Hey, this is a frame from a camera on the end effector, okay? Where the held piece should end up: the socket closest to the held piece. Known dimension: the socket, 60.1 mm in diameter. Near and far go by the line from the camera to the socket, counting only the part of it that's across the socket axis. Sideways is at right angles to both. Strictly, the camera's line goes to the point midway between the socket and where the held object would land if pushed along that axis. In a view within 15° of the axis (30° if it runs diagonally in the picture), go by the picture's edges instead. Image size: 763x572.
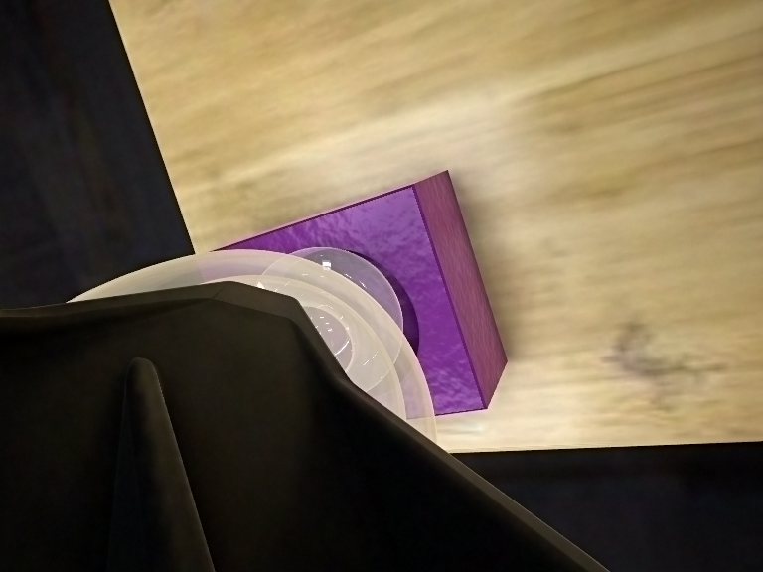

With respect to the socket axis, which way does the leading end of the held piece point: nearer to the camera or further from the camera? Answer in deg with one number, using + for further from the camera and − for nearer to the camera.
14
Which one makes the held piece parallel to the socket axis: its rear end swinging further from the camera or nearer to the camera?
further
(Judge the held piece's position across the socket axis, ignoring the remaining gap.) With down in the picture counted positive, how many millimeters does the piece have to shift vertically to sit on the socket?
4.9 mm
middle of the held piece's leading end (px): (325, 324)
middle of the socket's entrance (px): (343, 326)
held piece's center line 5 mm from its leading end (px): (322, 328)
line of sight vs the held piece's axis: 21°
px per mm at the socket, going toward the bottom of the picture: 2.6
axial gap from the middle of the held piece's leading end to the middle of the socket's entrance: 0.85 cm
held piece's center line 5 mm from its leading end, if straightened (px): (318, 329)
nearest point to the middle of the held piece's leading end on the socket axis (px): (333, 334)
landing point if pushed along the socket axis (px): (335, 316)
